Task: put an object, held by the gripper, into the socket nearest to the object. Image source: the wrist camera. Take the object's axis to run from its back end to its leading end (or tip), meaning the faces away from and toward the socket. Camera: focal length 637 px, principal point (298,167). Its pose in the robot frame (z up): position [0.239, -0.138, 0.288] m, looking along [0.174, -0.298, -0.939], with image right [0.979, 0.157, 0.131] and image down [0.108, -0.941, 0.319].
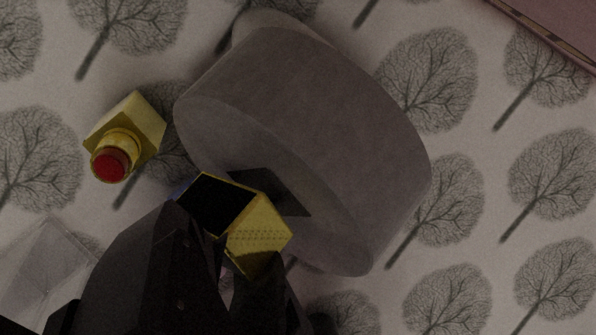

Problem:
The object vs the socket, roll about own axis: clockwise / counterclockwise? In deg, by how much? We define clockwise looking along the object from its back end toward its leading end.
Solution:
clockwise, 19°

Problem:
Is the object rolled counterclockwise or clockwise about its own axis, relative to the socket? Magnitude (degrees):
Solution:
clockwise, 19°

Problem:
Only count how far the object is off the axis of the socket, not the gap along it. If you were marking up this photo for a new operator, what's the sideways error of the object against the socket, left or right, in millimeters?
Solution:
Left, 2.8 mm

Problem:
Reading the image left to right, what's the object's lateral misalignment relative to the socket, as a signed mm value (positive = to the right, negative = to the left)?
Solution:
-2.8 mm

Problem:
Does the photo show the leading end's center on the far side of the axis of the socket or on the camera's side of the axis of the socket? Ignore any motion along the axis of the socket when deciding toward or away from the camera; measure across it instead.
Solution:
camera's side

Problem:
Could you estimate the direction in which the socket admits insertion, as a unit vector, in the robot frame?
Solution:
[0.59, 0.64, -0.49]

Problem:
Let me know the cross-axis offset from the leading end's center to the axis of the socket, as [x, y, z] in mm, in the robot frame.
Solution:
[2.1, -3.0, -1.3]

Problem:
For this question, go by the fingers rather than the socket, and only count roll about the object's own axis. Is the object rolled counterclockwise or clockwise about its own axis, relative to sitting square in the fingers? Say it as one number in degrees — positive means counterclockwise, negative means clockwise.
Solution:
-10

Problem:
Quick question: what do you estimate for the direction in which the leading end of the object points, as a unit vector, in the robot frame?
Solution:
[0.58, 0.66, -0.48]

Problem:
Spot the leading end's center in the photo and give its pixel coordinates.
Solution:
(249,200)

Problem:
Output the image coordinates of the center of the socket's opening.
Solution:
(266,193)

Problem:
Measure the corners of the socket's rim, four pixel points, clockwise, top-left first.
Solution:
(225,171), (268,166), (313,217), (265,215)

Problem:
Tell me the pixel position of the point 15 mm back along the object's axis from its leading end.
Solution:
(219,234)

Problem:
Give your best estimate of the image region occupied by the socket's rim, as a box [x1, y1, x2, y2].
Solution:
[225, 166, 313, 217]

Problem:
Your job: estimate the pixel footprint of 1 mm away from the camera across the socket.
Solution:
0.9

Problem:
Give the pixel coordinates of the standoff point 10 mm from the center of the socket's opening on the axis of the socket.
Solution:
(248,214)

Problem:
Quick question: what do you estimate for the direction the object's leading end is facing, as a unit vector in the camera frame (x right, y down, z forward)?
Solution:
[0.61, -0.71, 0.35]

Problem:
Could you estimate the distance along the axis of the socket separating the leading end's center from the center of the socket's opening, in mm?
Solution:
7.0 mm

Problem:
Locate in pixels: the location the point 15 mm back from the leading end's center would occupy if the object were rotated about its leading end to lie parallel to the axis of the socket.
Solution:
(219,233)

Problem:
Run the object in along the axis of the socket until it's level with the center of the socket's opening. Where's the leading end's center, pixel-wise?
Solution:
(262,185)
